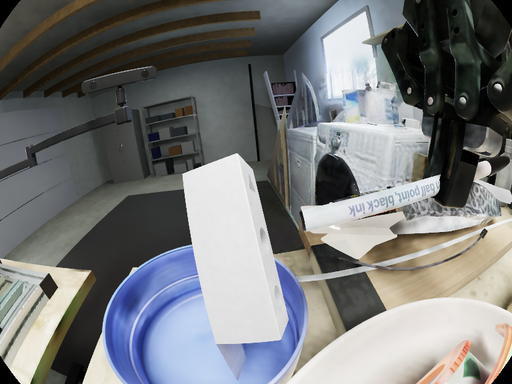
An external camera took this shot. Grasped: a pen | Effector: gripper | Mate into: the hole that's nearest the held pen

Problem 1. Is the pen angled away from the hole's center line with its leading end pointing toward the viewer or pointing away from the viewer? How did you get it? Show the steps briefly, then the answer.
If it were straight, the pen would be seen about 88° from end-on
It's seen about 93° from end-on
Its back end leans 93 - 88 = 5° away from the viewer, so its leading end points toward the viewer
=> Toward
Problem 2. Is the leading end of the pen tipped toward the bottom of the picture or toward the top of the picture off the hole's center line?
Up
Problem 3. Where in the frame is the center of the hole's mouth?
(264,240)
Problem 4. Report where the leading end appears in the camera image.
(301,221)
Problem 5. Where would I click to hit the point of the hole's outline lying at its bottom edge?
(268,254)
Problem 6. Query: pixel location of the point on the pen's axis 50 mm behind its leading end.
(411,193)
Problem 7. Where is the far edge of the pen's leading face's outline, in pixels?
(300,221)
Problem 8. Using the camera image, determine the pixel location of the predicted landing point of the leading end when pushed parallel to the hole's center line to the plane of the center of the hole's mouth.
(263,231)
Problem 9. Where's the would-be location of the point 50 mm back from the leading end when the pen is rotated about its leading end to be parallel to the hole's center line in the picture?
(414,184)
